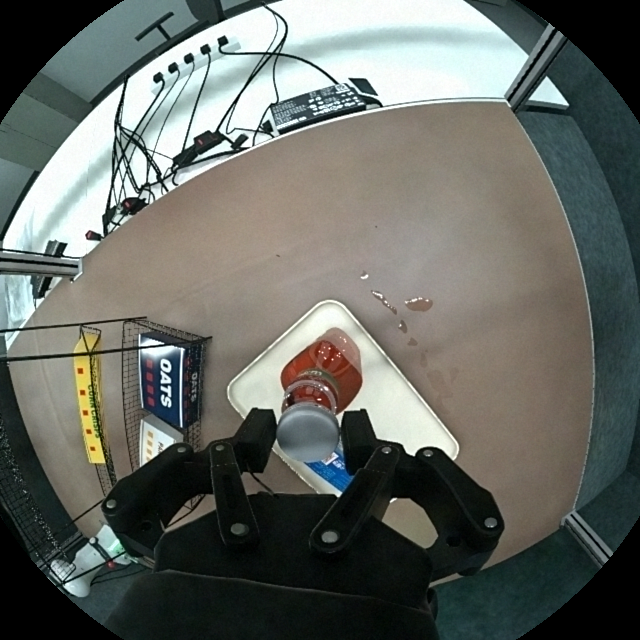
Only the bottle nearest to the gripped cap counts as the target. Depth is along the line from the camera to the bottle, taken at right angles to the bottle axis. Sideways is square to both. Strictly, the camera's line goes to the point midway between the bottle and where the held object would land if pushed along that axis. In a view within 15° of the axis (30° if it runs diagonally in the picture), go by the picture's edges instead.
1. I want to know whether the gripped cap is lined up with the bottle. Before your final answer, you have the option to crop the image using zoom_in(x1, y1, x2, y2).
zoom_in(250, 360, 380, 490)
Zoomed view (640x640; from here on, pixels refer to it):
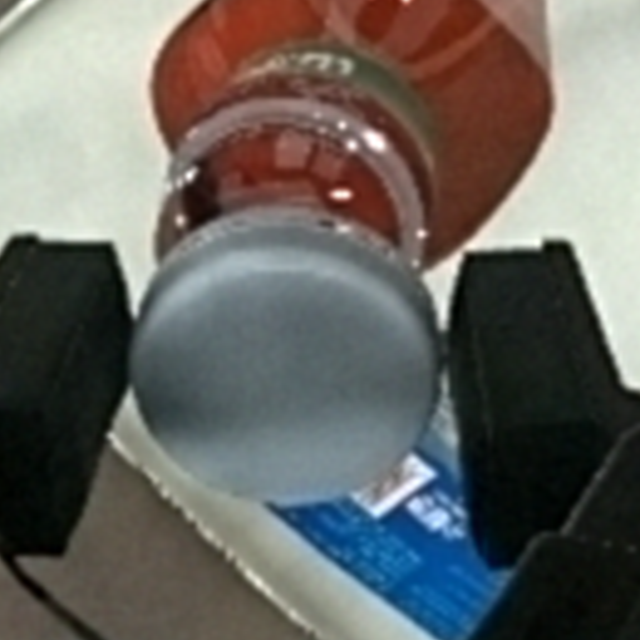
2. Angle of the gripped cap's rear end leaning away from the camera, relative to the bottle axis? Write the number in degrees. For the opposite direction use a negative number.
0
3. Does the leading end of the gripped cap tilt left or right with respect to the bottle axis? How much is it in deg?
left, 7 deg
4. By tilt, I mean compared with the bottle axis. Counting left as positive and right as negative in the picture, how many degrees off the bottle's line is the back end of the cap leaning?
-7°
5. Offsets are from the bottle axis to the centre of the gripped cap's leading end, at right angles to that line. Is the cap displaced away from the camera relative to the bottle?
Yes
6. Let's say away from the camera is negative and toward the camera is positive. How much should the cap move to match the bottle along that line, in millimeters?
+2.3 mm
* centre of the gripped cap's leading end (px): [288, 343]
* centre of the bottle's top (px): [272, 259]
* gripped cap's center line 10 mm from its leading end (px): [283, 382]
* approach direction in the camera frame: [0.13, -0.05, 0.99]
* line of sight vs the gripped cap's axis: 30 deg
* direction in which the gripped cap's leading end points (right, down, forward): [0.02, -0.10, 1.00]
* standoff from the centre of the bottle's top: 17.0 mm
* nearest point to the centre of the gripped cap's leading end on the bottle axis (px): [248, 309]
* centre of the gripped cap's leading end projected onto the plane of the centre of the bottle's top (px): [309, 290]
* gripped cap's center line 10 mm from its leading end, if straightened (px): [274, 378]
